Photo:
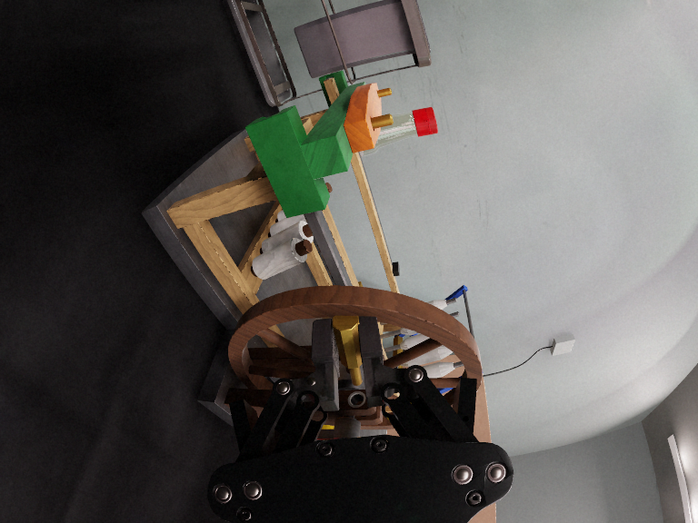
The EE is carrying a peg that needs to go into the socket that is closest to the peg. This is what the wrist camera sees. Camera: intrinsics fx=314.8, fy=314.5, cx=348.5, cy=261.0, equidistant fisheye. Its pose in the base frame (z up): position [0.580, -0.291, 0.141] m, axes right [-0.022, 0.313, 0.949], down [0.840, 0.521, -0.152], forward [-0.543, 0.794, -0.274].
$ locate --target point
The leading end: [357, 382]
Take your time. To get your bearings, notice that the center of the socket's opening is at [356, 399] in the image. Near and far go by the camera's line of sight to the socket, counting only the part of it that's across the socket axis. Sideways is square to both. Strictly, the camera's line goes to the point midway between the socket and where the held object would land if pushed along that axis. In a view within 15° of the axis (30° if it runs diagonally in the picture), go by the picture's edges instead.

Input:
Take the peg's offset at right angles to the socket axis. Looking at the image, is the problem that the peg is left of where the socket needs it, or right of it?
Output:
It's right of it.

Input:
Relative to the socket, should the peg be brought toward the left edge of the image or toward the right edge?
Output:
It should be brought toward the left edge.

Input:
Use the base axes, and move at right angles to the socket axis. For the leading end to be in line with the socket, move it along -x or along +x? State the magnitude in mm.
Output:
+x, 7 mm

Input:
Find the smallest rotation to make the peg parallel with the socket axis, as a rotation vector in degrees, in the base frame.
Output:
[11, -4, 2]
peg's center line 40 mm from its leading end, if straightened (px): [326, 334]
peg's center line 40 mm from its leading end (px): [347, 330]
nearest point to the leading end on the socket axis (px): [354, 396]

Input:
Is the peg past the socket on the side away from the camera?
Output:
Yes

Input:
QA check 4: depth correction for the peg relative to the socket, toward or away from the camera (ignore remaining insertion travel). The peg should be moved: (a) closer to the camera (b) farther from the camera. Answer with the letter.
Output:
a

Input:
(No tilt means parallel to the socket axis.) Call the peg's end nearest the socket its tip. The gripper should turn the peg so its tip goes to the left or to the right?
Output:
So the tip goes to the right.

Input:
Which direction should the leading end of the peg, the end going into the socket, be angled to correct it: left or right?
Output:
right

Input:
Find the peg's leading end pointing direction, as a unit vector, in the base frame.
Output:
[0.34, 0.93, -0.18]
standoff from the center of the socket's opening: 4 mm
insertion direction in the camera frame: [0.32, 0.74, 0.59]
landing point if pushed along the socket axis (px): [359, 385]
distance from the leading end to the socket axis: 8 mm
